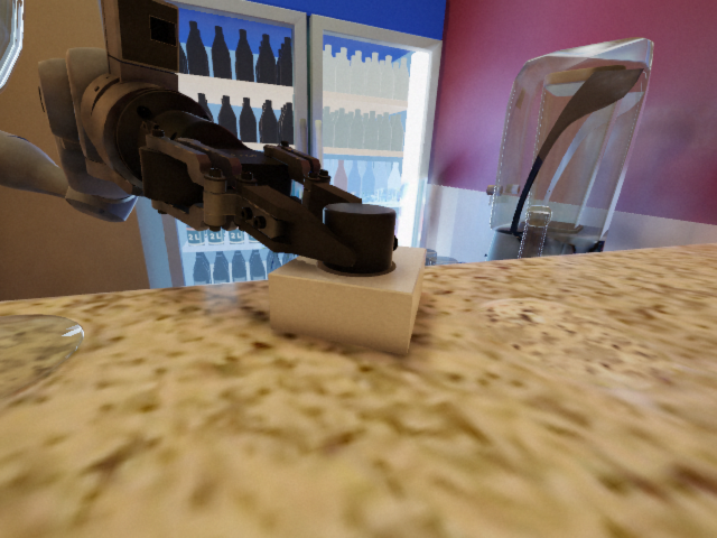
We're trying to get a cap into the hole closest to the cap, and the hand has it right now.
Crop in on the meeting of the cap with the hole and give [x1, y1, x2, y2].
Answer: [270, 150, 430, 310]
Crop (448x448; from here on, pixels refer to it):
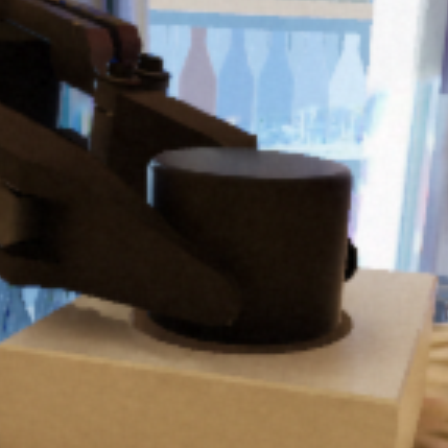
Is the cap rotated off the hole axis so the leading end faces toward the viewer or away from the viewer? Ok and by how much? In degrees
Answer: 1° away
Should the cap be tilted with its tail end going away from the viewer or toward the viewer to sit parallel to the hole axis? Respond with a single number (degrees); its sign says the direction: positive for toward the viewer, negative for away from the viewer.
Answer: -1
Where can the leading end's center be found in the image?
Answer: [243, 312]
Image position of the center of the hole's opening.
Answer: [241, 316]
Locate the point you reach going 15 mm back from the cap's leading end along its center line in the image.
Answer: [248, 219]
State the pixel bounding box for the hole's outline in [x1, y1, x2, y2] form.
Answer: [129, 285, 353, 354]
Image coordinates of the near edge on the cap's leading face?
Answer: [242, 345]
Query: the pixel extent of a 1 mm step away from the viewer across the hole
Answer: 1.9
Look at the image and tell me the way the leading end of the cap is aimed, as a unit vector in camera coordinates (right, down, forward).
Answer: [-0.05, 0.94, 0.33]
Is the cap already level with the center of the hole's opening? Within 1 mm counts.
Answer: Yes
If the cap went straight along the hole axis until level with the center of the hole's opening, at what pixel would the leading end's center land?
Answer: [243, 315]
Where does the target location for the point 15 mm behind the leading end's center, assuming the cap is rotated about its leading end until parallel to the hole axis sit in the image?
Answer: [247, 219]
